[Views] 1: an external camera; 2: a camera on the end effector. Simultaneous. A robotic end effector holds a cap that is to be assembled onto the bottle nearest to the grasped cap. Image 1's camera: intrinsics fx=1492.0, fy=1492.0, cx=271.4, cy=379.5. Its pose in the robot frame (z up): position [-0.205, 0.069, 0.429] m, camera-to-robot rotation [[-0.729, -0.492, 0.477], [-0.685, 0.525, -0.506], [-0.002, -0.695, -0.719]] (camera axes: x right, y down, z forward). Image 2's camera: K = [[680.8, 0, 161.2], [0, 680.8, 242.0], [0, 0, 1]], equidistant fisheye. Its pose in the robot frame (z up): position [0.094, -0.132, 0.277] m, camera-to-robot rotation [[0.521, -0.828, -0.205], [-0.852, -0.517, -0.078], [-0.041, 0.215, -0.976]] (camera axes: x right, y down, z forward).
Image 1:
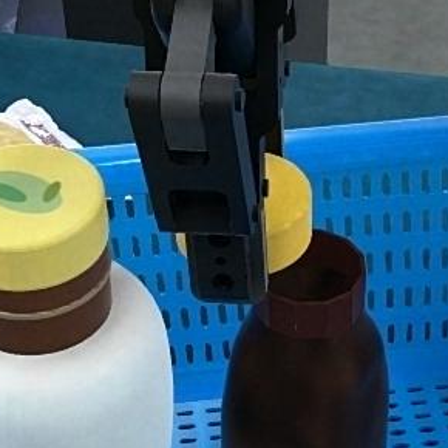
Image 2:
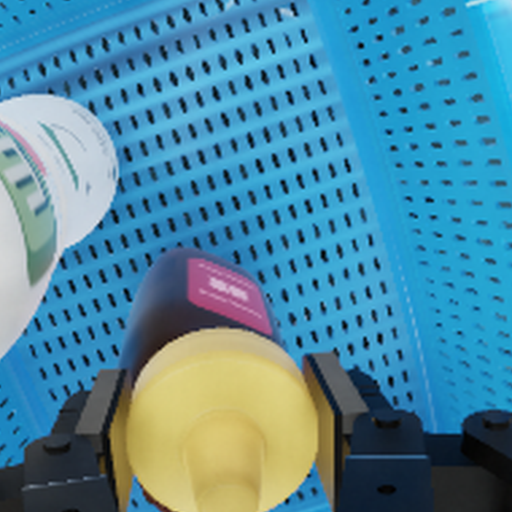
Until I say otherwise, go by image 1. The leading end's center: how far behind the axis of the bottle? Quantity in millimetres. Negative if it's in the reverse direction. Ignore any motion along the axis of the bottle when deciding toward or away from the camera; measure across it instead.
6.8
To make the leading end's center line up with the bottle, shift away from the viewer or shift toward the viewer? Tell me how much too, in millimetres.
6.8 mm toward
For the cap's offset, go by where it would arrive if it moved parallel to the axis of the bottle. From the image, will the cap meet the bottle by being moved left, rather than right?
No
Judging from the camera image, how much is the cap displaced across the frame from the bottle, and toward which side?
19.6 mm toward the left
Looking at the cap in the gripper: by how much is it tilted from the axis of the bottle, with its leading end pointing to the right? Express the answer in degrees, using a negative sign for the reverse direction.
1
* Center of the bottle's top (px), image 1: (308, 266)
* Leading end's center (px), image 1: (243, 232)
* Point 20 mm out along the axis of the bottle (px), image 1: (309, 214)
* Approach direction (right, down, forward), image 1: [0.00, 0.69, 0.72]
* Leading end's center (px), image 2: (220, 411)
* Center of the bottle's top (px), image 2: (205, 470)
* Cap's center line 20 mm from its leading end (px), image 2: (223, 453)
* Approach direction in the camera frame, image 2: [0.04, -0.22, 0.98]
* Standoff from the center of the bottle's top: 7.3 mm
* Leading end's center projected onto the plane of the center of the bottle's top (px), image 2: (219, 397)
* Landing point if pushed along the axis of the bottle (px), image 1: (244, 251)
